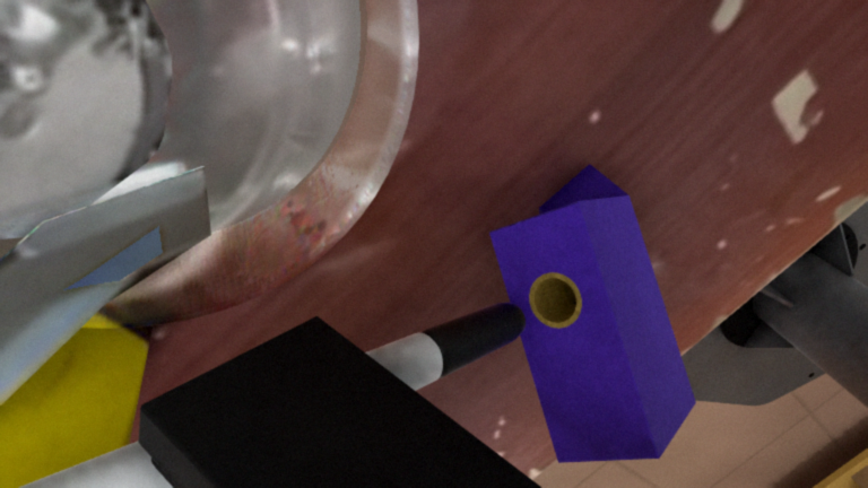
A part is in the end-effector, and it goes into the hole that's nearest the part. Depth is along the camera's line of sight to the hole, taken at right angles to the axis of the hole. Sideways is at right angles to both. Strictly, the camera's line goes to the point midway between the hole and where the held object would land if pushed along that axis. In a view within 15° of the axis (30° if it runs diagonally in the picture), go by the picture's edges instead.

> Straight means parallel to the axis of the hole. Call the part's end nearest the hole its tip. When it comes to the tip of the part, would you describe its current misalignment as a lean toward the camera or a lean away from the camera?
Toward

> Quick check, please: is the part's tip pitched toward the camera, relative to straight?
Yes

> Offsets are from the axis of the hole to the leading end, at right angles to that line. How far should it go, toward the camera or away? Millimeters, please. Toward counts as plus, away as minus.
+7.6 mm

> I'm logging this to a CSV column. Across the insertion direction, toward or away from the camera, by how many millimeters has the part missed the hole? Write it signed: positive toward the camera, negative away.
-7.6

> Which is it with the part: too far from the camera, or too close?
Too far from the camera, 7.6 mm.
